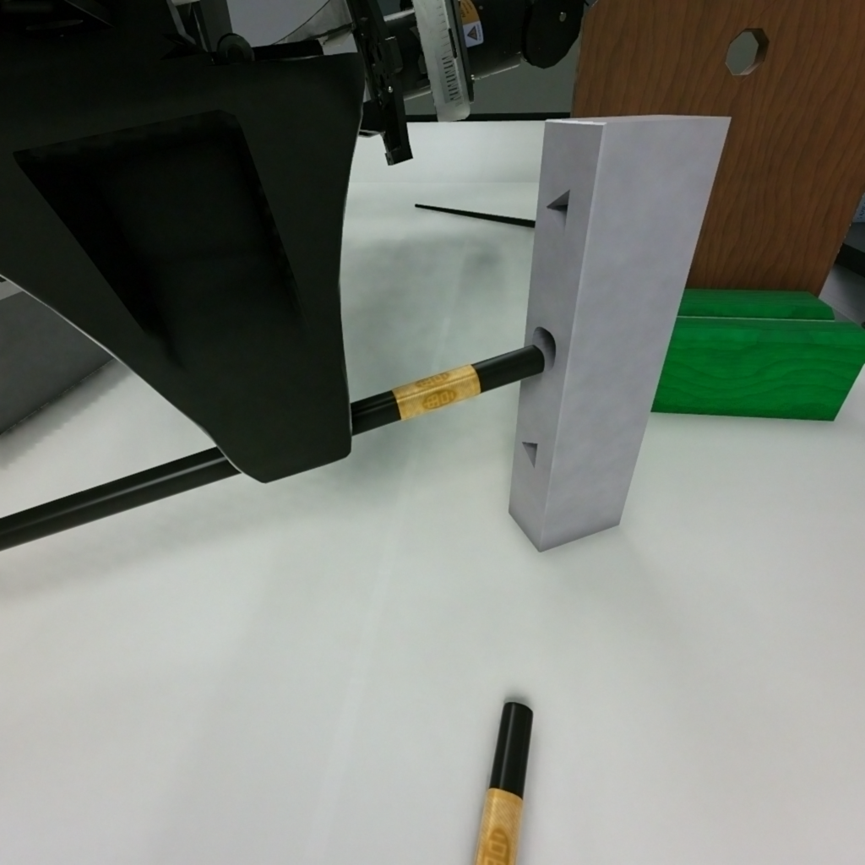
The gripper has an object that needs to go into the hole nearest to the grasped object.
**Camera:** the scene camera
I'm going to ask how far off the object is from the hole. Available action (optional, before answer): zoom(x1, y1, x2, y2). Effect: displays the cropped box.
zoom(410, 230, 590, 410)
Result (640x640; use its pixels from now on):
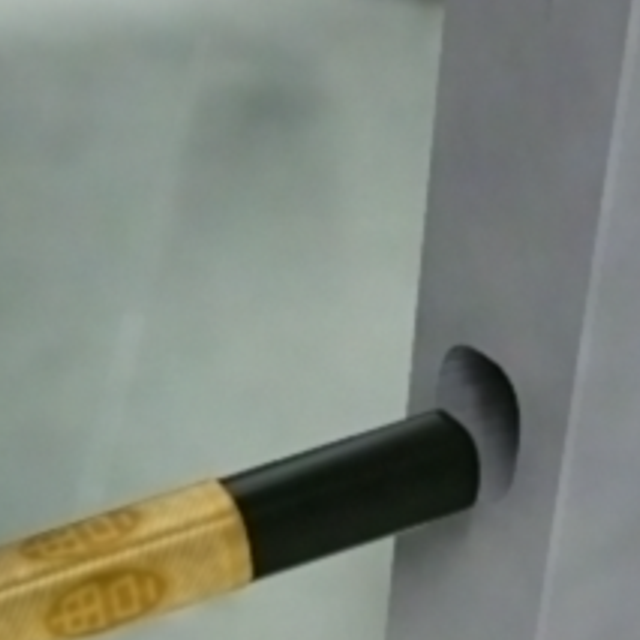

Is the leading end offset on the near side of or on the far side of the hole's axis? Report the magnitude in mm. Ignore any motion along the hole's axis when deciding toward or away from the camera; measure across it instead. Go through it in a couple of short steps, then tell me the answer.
Leading end at (463, 456), hole at (475, 424)
Gap along the axis ≈ 1.7 mm
Pushed straight in, it lands at (483, 451)
Its miss has a component of 3.3 px to the near side
Scale that way ≈ 7.93 px/mm
Offset = 3.3 / 7.93 = 0.4 mm
So: Near side, 0.4 mm

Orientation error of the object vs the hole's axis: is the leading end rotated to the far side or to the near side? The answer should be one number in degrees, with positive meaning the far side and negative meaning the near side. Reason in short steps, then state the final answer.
If it were straight, the object would be seen about 59° from end-on
It's seen about 67° from end-on
Its rear end leans 67 - 59 = 8° to the far side, so its leading end points to the near side
So: -8

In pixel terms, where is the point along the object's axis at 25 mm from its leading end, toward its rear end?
(122, 567)

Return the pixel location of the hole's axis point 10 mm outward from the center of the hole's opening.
(347, 450)

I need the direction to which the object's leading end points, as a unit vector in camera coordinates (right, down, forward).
[0.94, -0.32, 0.15]

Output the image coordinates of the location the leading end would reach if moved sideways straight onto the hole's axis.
(454, 428)
